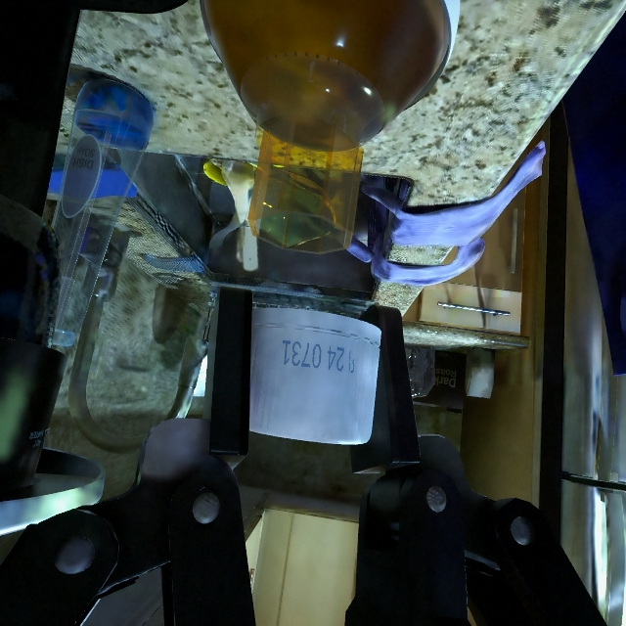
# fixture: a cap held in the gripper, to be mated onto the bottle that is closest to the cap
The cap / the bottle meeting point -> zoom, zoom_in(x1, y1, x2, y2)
zoom_in(130, 110, 490, 470)
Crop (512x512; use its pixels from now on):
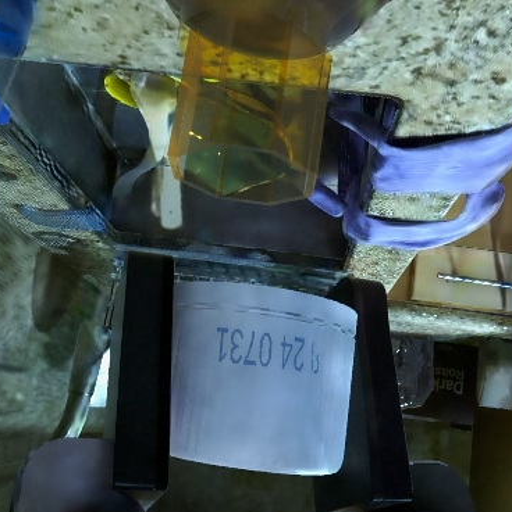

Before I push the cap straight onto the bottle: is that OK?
No. Shift the cap 6.3 mm left and 1.3 mm to the near side. Then slide it straight on.

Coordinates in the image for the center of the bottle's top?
(242, 177)

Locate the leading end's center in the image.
(262, 303)

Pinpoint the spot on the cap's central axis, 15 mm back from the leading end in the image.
(249, 397)

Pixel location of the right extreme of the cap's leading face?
(356, 316)

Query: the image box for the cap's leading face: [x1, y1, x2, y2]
[169, 280, 357, 321]

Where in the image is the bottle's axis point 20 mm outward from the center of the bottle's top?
(224, 294)

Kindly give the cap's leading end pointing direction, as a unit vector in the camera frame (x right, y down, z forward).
[0.13, -0.97, 0.20]

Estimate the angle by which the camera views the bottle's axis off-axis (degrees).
68°

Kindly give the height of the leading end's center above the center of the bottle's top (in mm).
20.4 mm

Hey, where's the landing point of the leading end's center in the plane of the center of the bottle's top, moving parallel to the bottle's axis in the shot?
(279, 186)

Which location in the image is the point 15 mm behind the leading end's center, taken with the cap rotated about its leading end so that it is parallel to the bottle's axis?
(248, 396)

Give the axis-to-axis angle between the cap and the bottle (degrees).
1°
